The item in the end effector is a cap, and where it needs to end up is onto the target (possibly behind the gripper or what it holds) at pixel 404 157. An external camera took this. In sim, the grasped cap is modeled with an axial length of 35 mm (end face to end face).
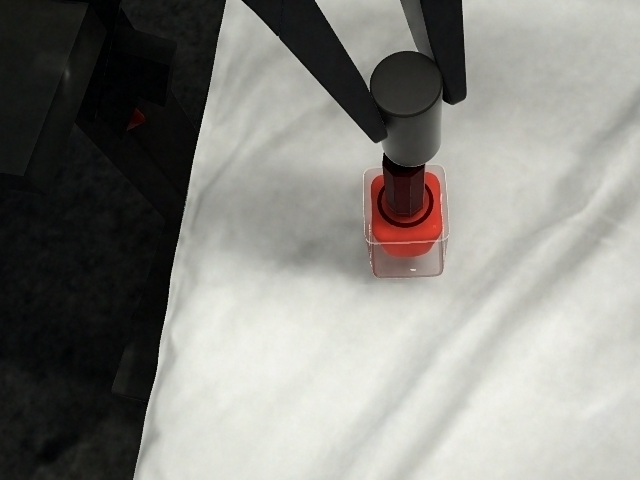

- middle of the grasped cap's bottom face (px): (411, 138)
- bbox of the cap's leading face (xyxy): [381, 110, 441, 167]
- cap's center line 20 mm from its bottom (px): (408, 109)
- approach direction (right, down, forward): [0.13, 0.33, 0.93]
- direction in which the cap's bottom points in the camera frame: [0.17, 0.23, 0.96]
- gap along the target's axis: 4 mm
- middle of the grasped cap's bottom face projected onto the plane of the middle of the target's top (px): (411, 145)
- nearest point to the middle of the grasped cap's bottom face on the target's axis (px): (403, 151)
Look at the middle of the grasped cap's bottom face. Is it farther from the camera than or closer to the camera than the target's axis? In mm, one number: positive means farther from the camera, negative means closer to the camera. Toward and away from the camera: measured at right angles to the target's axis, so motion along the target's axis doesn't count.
4
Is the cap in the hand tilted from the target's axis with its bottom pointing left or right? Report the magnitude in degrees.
2.1° right
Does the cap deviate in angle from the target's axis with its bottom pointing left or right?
right
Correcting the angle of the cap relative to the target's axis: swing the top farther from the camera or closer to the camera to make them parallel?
farther
